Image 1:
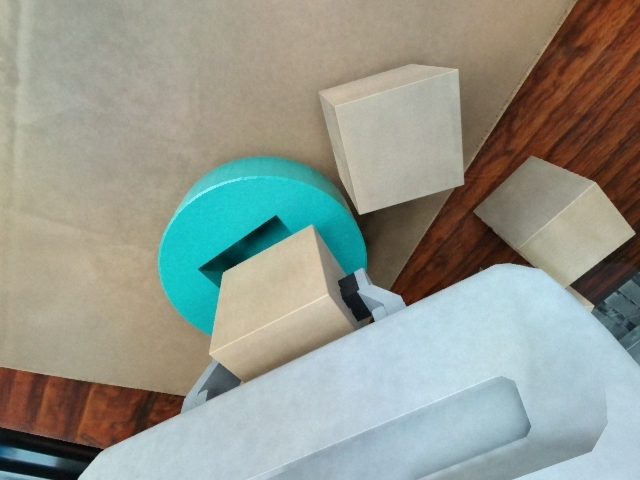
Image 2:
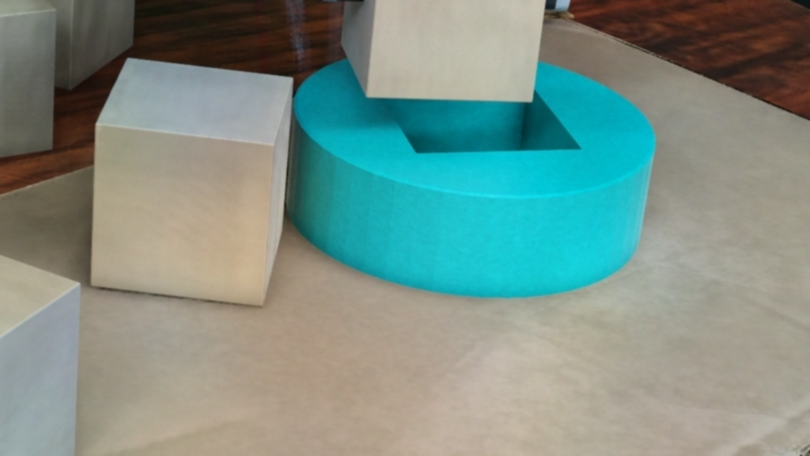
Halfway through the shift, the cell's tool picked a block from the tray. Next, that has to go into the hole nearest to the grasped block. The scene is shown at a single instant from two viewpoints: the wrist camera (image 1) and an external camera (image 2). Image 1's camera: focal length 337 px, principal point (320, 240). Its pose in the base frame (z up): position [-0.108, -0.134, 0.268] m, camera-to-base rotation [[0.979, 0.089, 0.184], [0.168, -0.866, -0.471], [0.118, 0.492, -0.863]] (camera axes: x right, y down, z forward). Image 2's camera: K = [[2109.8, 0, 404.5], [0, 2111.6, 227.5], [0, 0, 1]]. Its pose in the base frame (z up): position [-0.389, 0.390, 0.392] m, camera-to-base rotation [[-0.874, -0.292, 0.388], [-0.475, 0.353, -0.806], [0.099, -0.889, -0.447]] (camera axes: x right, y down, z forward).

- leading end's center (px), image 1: (292, 281)
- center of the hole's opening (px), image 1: (267, 274)
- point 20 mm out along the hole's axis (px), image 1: (266, 293)
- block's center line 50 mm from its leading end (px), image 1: (300, 346)
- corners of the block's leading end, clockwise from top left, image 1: (222, 272), (312, 223), (355, 289), (276, 328)
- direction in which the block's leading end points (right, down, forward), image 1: [-0.14, -0.54, 0.83]
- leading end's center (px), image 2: (434, 72)
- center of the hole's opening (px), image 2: (475, 116)
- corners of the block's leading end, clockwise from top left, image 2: (340, 44), (496, 49), (532, 103), (365, 98)
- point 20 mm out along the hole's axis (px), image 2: (481, 65)
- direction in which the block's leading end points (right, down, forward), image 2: [-0.10, 0.92, 0.39]
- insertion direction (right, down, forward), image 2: [-0.10, 0.89, 0.45]
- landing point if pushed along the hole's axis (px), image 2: (429, 110)
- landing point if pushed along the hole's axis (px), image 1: (291, 267)
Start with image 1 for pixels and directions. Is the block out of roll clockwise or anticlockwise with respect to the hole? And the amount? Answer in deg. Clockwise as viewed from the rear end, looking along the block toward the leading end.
clockwise, 5 degrees
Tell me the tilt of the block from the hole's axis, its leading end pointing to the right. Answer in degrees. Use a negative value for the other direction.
-1
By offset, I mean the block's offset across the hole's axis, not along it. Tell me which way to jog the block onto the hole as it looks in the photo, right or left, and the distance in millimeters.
Left, 16 millimeters
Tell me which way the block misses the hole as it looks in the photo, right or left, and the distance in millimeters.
Right, 16 millimeters
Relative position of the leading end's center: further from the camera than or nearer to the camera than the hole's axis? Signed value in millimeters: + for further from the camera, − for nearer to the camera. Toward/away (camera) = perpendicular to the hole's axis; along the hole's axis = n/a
-5
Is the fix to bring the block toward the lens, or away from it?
Away from the lens, 5 mm.
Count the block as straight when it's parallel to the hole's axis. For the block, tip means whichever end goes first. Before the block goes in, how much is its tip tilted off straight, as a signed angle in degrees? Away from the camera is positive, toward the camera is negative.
-3°
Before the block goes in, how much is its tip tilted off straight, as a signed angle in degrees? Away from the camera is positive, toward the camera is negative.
-3°
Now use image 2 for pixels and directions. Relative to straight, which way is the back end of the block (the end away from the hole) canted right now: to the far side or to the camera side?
Far side
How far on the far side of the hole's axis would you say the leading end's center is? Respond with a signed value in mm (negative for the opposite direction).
0
